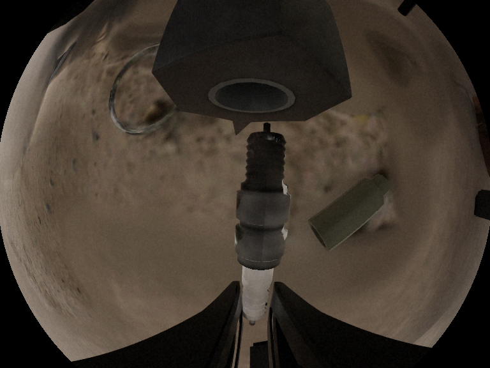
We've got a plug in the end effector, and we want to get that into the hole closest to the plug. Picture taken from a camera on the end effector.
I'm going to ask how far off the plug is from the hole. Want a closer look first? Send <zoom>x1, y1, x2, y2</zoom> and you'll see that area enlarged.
<zoom>100, 0, 380, 280</zoom>
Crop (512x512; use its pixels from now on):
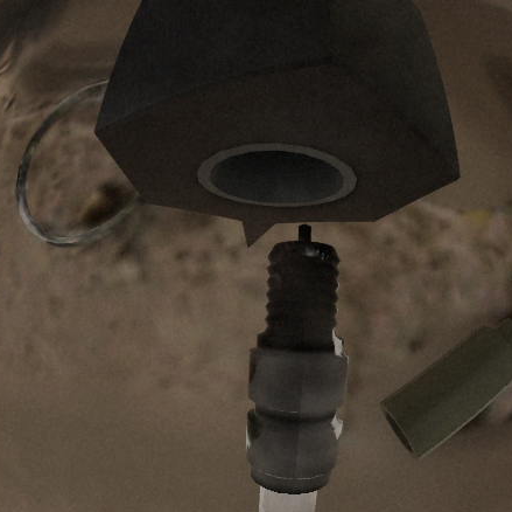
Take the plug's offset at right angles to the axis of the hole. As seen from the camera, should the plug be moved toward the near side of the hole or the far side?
near
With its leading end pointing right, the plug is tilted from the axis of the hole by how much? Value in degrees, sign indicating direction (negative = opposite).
0
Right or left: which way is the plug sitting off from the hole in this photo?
right
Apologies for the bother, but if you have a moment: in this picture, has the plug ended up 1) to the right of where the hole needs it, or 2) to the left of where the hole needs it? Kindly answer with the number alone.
1
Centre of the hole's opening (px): [276, 181]
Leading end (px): [305, 223]
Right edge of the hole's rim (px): [343, 185]
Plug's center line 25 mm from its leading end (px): [298, 358]
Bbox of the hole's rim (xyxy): [209, 150, 344, 203]
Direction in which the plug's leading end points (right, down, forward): [0.05, -0.99, -0.10]
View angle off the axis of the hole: 67°
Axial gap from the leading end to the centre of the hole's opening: 5.1 mm
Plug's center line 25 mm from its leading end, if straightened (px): [298, 358]
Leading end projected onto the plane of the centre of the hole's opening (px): [305, 198]
